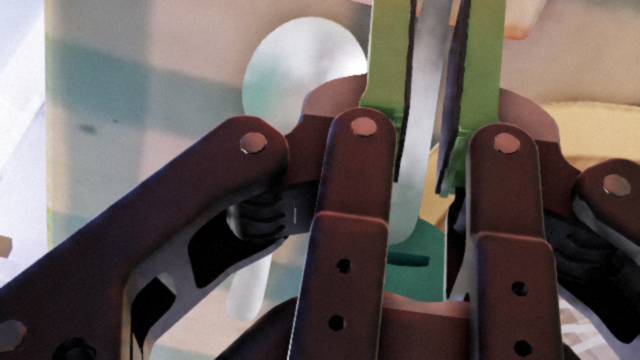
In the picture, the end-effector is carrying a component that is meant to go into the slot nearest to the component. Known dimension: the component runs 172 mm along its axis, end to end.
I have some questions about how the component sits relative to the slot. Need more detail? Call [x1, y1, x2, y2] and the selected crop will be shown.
[270, 110, 480, 320]
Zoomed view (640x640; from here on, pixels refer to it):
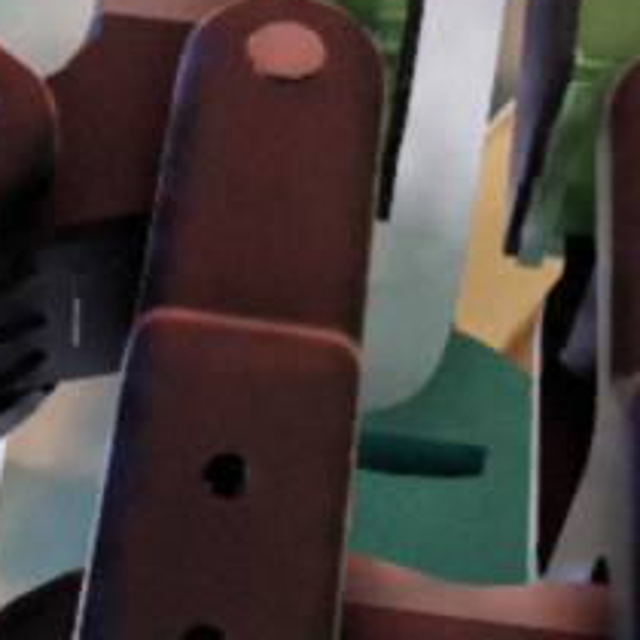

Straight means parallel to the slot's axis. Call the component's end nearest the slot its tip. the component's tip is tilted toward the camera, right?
no

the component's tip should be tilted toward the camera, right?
yes

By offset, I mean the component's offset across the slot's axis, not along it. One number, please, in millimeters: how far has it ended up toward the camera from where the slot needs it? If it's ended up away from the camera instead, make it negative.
-4.1 mm

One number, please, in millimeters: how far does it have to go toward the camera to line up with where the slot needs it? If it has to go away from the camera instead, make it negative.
+4.1 mm

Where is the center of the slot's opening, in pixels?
[392, 454]

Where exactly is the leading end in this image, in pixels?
[352, 406]

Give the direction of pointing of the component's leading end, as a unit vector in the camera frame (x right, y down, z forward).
[-0.05, 0.63, 0.77]

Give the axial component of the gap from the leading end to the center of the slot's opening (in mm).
1.1

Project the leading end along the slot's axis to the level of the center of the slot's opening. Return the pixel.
[351, 413]

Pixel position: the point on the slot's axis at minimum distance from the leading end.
[394, 447]
